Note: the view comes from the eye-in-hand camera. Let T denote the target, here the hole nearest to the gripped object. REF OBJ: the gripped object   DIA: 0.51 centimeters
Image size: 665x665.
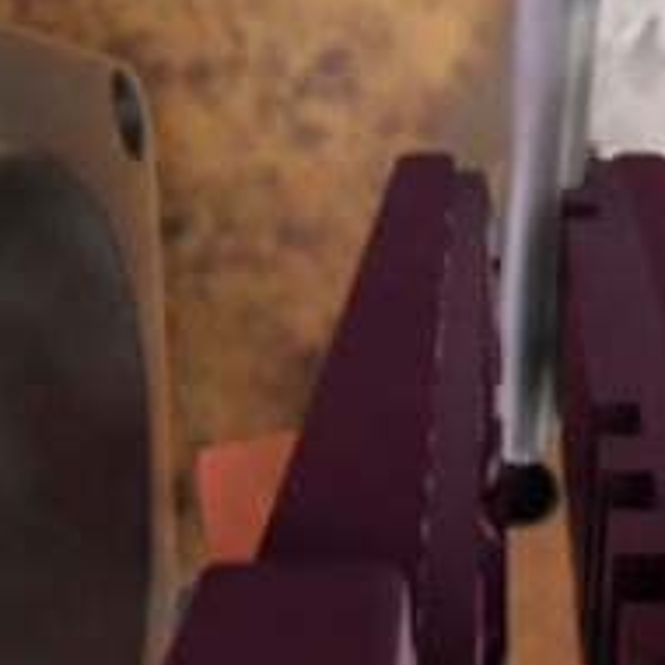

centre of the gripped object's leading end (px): (521, 441)
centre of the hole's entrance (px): (514, 489)
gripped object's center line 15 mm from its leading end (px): (535, 269)
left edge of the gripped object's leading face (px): (486, 438)
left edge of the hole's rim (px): (475, 485)
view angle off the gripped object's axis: 47°
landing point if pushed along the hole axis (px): (518, 484)
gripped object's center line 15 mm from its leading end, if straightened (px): (534, 279)
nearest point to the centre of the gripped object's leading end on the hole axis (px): (518, 446)
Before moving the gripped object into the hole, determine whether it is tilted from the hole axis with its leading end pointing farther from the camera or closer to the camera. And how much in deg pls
4° closer
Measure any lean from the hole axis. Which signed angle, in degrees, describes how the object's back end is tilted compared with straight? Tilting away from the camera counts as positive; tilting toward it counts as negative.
+4°
